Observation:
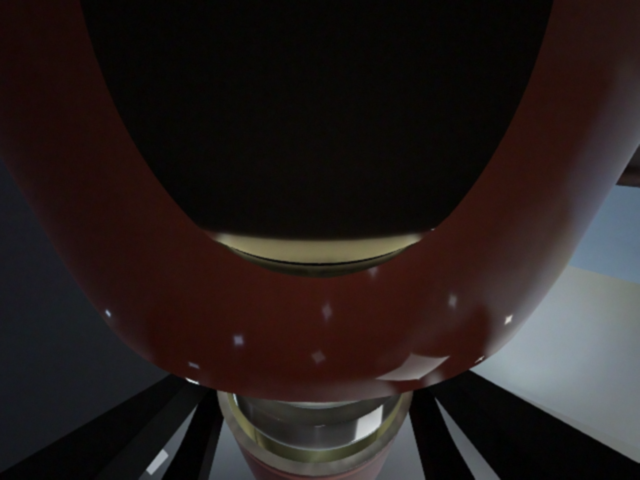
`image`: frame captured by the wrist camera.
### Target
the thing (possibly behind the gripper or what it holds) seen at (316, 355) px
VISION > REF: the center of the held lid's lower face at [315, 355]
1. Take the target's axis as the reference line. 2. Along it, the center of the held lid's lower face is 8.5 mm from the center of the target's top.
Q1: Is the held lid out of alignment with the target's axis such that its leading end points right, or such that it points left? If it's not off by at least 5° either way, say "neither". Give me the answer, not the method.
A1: neither
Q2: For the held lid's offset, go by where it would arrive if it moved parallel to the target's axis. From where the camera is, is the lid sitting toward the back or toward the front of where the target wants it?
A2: back
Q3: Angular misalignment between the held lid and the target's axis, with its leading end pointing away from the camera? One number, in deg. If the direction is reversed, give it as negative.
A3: -4
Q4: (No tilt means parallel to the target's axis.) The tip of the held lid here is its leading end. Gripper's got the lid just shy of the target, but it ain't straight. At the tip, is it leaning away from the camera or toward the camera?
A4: Toward
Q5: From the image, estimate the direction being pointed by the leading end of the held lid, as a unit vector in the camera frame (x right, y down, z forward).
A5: [0.01, -0.81, -0.59]
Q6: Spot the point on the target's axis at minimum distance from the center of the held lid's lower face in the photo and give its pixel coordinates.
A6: [316, 372]
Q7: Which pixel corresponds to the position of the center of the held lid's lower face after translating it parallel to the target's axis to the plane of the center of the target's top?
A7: [315, 337]
